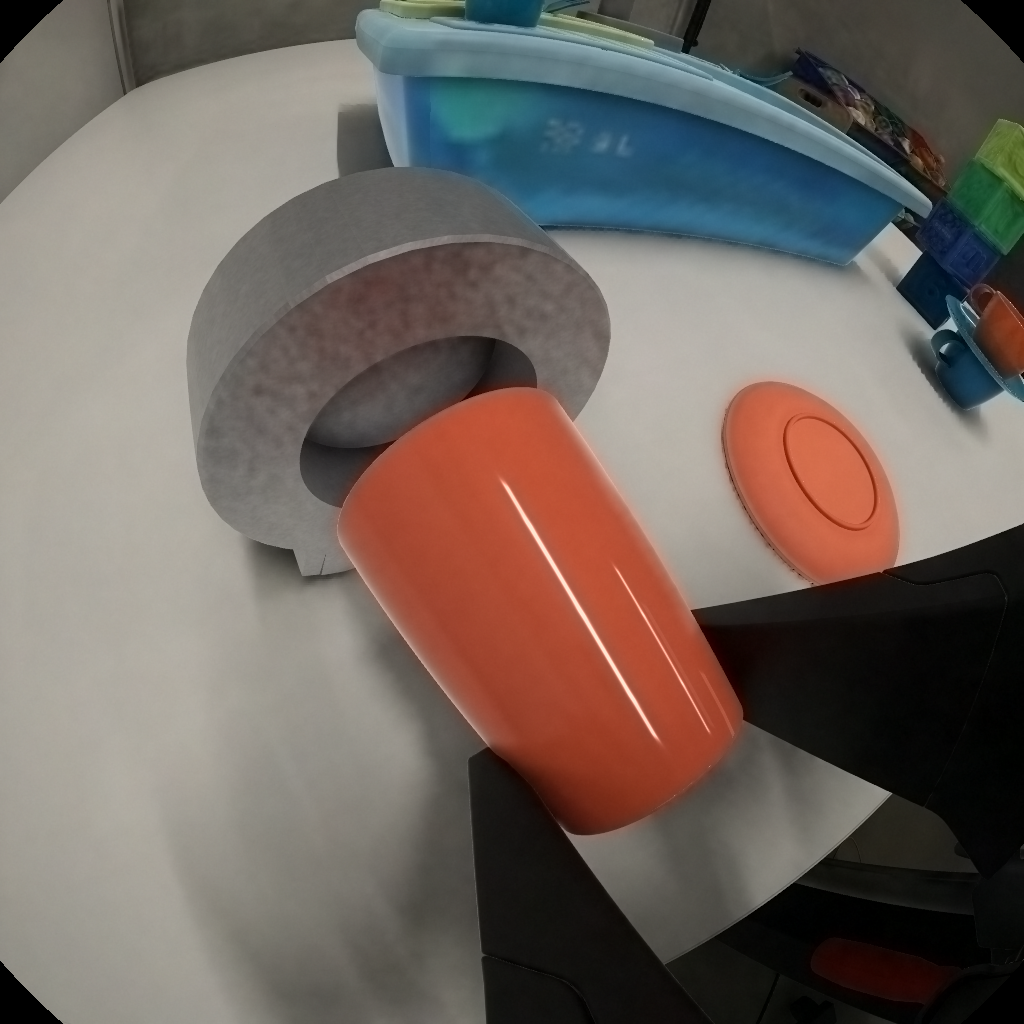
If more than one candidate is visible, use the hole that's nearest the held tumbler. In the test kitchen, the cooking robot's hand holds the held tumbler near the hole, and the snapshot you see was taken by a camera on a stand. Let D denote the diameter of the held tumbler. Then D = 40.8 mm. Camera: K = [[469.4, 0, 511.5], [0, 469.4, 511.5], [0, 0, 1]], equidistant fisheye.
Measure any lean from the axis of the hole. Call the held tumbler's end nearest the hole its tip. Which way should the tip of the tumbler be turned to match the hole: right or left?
Right
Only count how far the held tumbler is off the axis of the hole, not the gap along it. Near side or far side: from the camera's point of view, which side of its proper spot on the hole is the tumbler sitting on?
Near side
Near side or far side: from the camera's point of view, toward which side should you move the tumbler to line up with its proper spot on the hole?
Far side
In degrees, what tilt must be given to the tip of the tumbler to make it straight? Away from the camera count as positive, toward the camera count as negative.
+2°
